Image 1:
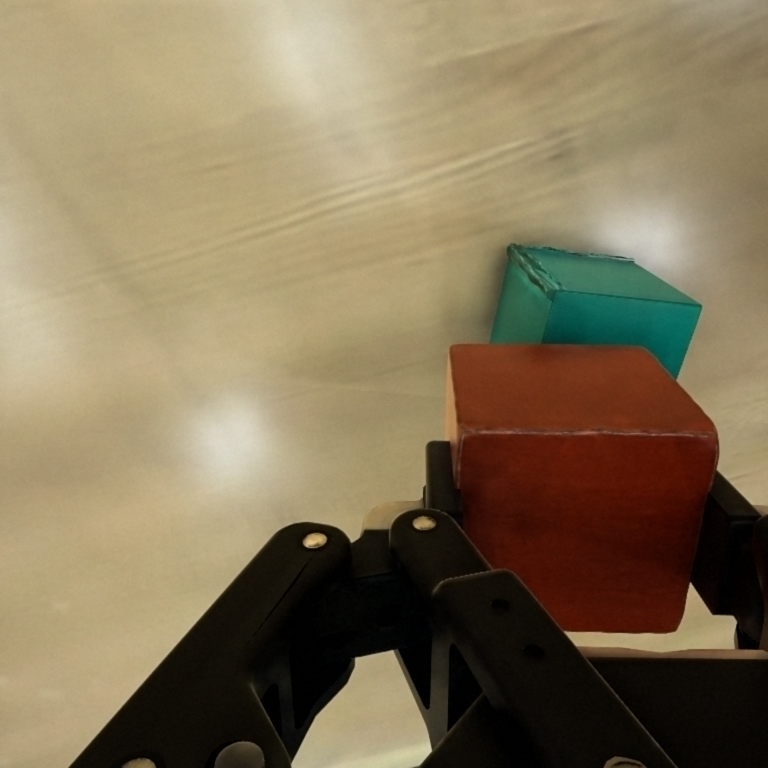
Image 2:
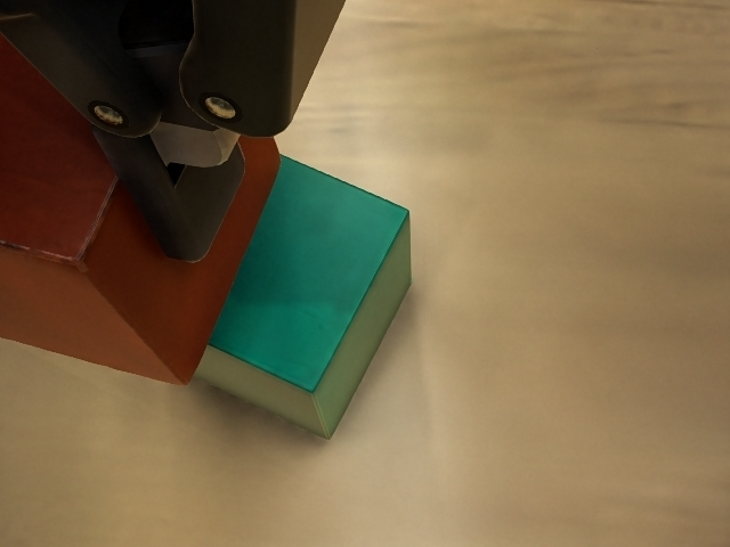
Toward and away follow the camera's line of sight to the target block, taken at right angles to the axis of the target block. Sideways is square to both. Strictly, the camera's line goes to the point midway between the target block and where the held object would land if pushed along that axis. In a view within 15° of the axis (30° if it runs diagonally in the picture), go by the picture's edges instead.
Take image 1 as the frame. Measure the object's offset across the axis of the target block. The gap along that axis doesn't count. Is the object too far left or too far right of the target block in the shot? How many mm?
Left, 25.1 mm
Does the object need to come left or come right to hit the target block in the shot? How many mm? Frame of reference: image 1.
Right, 25.1 mm
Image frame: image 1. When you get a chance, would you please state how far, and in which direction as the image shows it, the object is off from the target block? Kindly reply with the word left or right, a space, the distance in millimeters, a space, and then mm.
left 25.1 mm
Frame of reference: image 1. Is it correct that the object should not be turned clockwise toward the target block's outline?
No
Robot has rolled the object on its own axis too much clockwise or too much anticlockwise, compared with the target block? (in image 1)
anticlockwise
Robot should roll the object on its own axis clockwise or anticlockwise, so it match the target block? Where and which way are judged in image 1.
clockwise
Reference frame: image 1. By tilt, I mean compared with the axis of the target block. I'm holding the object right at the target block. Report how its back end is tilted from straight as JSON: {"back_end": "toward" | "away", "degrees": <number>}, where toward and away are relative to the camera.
{"back_end": "toward", "degrees": 7.7}
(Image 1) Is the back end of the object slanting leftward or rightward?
It slants leftward.
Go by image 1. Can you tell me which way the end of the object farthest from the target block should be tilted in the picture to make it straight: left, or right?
Right
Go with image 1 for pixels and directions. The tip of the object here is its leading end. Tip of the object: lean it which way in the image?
Left
